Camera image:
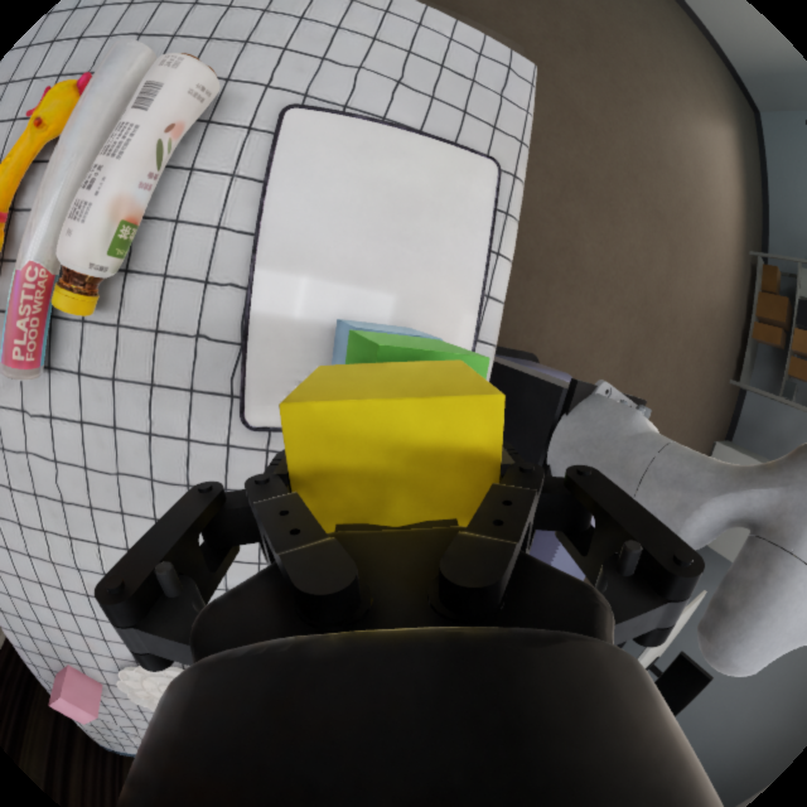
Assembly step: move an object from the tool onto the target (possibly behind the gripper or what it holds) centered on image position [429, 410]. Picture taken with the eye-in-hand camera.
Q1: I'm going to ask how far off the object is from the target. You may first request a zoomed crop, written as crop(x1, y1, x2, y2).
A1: crop(180, 240, 570, 630)
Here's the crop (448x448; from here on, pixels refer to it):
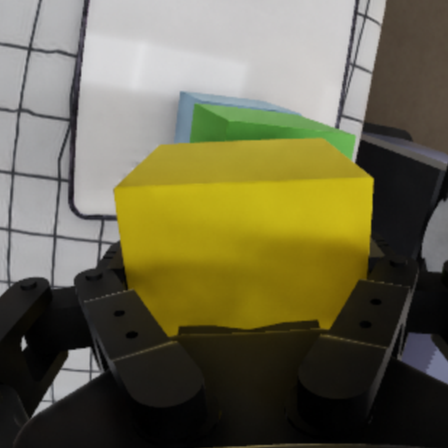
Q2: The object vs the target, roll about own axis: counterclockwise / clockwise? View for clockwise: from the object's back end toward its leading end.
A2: counterclockwise
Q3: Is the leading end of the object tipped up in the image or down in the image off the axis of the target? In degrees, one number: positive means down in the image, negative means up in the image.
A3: 3.4
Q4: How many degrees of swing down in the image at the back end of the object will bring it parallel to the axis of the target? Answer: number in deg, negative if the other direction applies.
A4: 3.4
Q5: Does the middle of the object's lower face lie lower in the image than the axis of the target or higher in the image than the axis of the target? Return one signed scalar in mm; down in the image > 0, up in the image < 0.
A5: 1.0
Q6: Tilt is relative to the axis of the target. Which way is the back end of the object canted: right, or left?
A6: It's canted left.
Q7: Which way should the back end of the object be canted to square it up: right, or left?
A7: It should be canted right.
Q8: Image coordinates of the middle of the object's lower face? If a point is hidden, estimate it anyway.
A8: (244, 218)
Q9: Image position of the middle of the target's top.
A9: (286, 196)
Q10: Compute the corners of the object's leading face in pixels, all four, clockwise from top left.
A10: (158, 144), (323, 137), (321, 283), (174, 290)
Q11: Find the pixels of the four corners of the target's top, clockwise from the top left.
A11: (227, 120), (357, 134), (332, 256), (209, 261)
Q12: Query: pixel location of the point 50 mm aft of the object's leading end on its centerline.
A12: (247, 268)
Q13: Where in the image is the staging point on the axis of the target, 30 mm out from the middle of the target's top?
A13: (314, 217)
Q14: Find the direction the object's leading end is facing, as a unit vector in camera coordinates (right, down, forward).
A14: [-0.04, -0.27, 0.96]
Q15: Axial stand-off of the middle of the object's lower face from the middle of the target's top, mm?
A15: 17.3 mm
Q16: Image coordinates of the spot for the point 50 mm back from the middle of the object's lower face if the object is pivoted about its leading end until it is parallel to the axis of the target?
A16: (293, 271)
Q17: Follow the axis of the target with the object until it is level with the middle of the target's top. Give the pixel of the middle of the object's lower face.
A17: (232, 205)
